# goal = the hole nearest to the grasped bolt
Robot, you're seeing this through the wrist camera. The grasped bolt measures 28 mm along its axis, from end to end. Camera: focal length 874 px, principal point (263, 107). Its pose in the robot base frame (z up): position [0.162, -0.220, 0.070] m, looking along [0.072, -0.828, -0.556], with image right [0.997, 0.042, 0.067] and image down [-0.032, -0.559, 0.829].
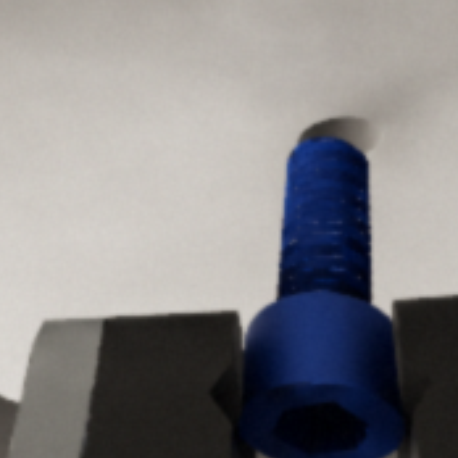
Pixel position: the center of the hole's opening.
(339, 140)
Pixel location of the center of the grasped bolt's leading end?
(327, 164)
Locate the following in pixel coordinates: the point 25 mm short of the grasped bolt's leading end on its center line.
(321, 390)
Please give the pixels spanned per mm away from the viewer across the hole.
4.7
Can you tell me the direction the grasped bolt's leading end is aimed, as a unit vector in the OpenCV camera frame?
[0.07, -0.65, 0.76]
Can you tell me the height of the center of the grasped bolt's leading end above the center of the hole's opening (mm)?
6.8 mm
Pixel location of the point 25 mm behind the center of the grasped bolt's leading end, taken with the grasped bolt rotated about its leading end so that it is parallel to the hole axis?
(360, 426)
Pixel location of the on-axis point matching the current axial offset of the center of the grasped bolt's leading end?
(347, 195)
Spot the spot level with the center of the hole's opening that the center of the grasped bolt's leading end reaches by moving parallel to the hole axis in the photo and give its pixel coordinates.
(320, 107)
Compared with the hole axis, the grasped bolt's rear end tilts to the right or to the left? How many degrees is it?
Left, 6°
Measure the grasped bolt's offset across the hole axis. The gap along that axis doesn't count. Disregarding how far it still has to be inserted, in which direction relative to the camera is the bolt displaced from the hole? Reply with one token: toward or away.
toward
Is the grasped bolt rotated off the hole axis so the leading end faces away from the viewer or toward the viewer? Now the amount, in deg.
Away, 17°
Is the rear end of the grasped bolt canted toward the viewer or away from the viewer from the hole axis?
Toward
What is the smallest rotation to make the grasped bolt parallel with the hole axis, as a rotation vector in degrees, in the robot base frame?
[15, 9, 0]
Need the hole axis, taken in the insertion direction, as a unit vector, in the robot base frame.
[0.00, 0.00, -1.00]
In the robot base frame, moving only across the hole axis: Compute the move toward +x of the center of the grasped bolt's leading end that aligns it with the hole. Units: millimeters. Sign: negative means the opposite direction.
+2.8
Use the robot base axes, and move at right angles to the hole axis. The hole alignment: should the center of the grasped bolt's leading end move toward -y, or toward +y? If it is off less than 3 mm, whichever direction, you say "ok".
-y
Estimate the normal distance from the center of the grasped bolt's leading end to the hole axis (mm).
7.2 mm
